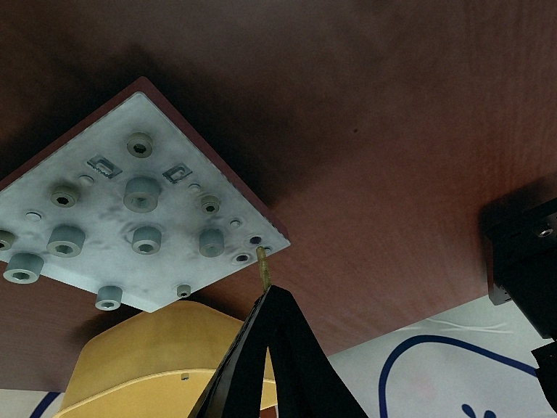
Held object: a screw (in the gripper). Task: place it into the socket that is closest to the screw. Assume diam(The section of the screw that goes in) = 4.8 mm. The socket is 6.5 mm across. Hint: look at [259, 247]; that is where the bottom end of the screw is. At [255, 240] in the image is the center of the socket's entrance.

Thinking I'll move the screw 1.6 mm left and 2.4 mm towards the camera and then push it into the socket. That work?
Yes. It's already straight, so go ahead.
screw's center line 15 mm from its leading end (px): [264, 271]
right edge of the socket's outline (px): [261, 239]
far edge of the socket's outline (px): [256, 244]
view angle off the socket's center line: 53 degrees
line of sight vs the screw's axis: 55 degrees
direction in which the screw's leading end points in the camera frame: [-0.20, -0.72, 0.67]
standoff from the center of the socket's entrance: 3.7 mm
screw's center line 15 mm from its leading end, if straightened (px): [264, 271]
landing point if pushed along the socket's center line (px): [258, 242]
